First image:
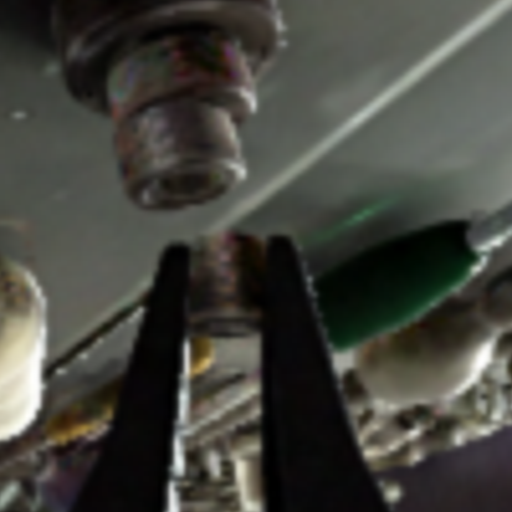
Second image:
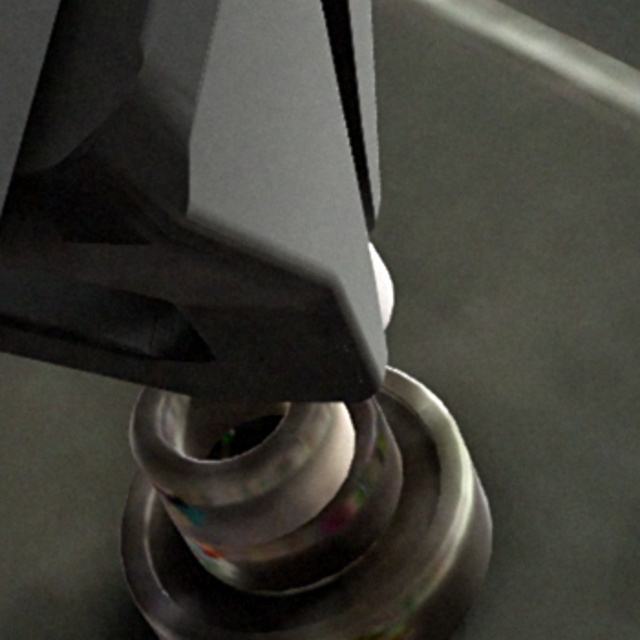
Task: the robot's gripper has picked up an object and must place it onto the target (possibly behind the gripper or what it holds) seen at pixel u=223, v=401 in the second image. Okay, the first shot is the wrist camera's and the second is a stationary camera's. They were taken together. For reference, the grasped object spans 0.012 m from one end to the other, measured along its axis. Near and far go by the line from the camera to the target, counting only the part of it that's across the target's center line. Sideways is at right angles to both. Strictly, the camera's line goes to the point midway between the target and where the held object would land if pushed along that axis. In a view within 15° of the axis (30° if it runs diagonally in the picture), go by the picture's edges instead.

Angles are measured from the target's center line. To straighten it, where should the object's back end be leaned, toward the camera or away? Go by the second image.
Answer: It should be leaned away from the camera.

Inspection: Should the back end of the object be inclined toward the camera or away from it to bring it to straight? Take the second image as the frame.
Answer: The back end should be inclined 12° away from the camera.

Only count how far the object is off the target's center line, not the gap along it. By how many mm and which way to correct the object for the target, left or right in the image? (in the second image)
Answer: 9.8 mm left

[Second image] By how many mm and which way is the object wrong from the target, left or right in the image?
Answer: 9.8 mm right

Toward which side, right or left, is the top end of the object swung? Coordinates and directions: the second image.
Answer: left
